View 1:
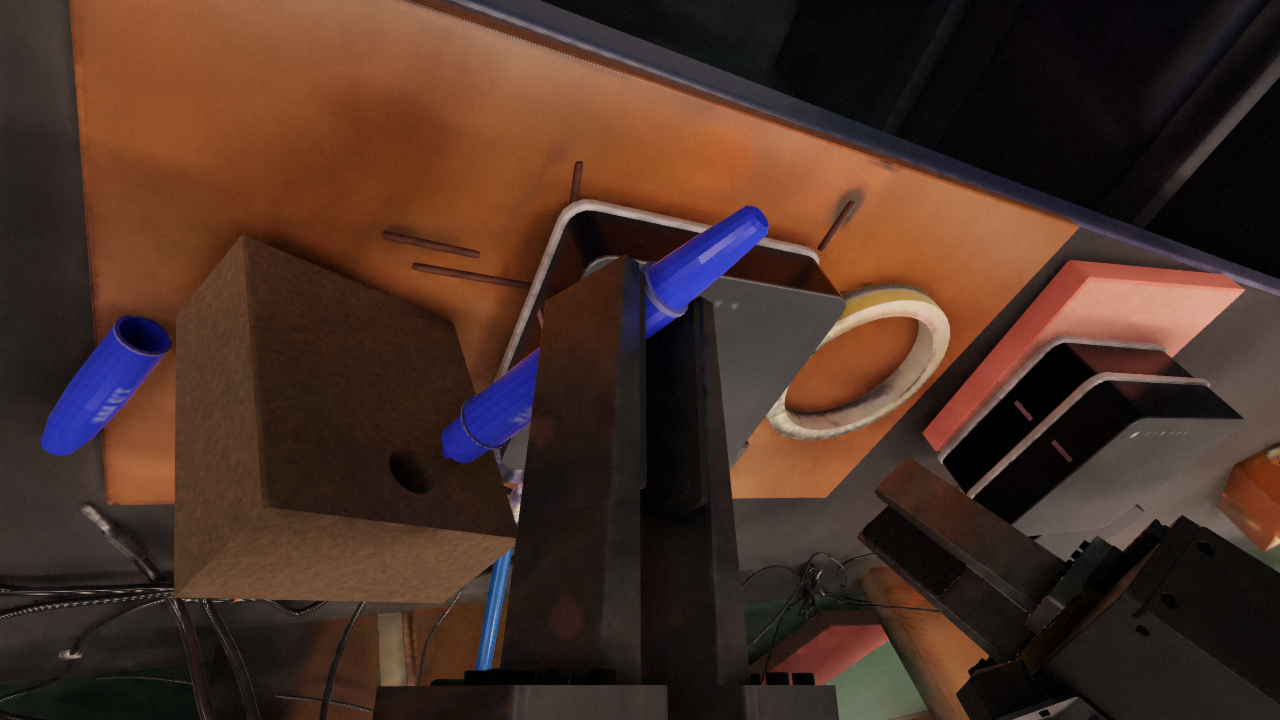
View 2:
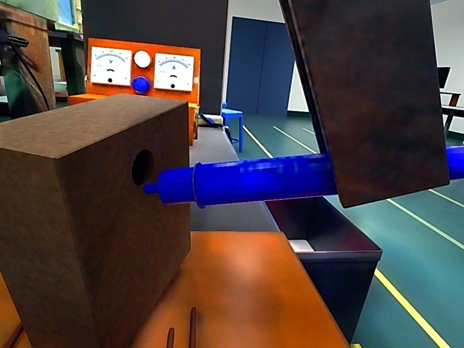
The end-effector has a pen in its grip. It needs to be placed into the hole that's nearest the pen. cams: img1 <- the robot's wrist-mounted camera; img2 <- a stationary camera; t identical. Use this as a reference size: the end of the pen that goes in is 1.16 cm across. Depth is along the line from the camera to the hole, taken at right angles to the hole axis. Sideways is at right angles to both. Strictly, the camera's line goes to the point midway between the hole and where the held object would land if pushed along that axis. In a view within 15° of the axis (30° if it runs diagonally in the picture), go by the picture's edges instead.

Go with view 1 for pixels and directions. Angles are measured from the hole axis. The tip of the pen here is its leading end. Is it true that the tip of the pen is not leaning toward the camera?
Yes
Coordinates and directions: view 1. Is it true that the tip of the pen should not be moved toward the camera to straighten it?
No
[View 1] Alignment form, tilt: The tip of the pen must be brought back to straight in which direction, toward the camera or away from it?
The tip must be brought back 15° toward the camera.
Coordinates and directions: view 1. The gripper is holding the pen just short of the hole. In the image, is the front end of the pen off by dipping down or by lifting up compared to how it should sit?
up
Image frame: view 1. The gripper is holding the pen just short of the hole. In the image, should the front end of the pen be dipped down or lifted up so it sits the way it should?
down
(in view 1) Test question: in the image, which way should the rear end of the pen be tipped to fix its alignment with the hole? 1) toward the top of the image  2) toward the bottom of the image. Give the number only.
1
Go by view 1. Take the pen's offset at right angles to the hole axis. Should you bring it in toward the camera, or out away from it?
In toward the camera
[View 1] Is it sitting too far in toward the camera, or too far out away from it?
Too far out away from it
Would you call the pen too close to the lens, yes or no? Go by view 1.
No
